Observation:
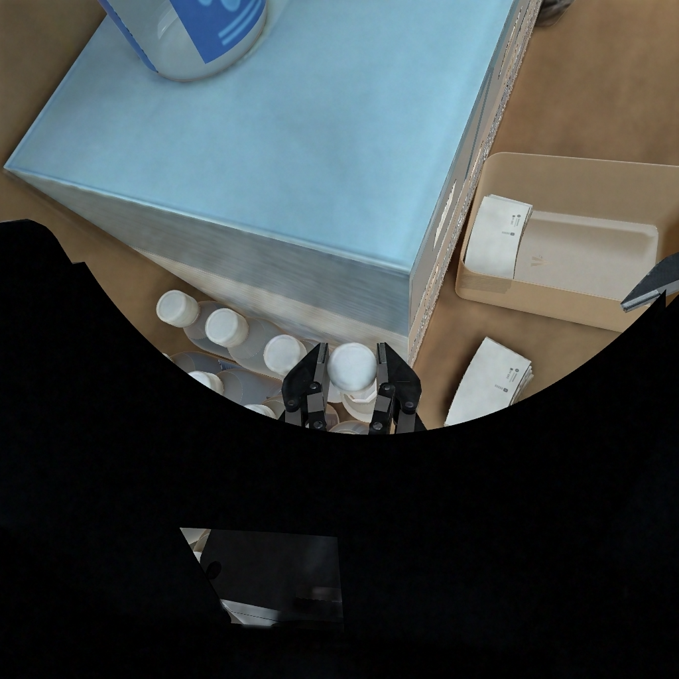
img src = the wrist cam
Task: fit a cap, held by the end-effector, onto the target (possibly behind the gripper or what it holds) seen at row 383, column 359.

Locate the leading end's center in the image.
(352, 371)

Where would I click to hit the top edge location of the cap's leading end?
(352, 348)

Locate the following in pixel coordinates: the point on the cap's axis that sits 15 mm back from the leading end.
(351, 366)

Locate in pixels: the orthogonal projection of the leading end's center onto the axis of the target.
(355, 380)

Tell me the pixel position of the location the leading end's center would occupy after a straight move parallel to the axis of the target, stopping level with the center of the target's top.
(357, 375)

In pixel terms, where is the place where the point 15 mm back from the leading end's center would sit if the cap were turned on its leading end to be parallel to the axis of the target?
(348, 367)

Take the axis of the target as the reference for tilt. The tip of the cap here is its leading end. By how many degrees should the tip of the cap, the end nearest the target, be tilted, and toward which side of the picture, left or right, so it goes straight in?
8° to the right

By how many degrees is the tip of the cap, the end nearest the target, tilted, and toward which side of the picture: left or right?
8° to the left

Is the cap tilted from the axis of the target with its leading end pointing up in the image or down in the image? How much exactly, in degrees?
Down, 3°

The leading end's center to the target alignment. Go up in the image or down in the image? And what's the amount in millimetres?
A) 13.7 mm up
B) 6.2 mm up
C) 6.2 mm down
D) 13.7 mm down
C

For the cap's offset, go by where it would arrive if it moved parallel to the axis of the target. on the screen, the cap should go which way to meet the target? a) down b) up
a
